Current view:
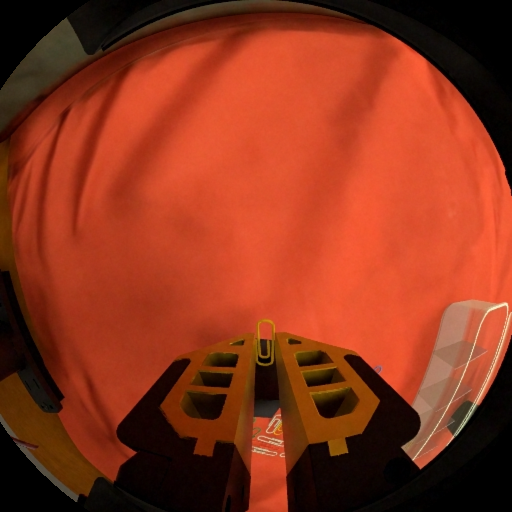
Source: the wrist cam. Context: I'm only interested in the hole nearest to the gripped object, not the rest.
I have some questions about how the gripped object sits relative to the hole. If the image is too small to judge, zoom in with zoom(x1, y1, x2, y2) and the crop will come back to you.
zoom(220, 310, 320, 410)
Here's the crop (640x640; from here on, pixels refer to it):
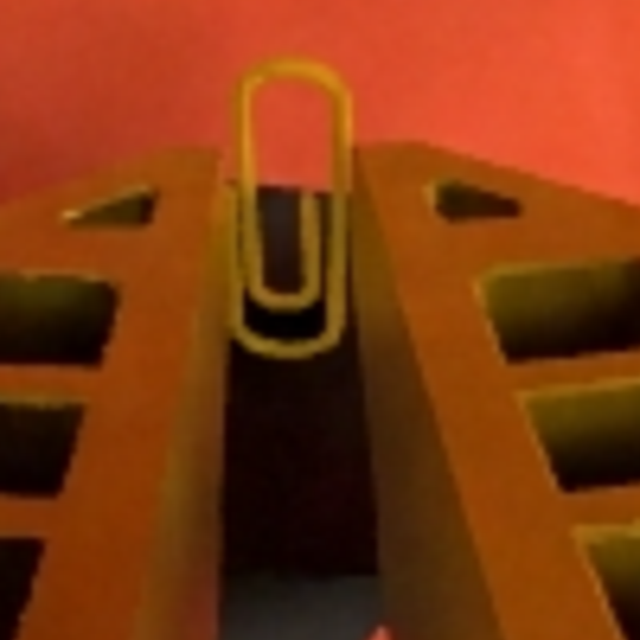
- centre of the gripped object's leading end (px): (286,354)
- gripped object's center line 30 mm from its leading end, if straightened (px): (373,115)
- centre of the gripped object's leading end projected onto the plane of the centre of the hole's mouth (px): (281,366)
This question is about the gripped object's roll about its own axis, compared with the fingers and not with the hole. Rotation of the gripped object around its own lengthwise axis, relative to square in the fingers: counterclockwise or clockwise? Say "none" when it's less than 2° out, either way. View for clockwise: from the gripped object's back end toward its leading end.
clockwise
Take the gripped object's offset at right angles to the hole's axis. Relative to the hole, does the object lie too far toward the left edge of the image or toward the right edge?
It lies too far toward the right edge.
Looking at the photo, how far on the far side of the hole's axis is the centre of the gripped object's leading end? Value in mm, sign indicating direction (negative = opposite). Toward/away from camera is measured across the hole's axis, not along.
-3.4
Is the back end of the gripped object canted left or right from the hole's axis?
left
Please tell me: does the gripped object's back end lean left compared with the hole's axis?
yes
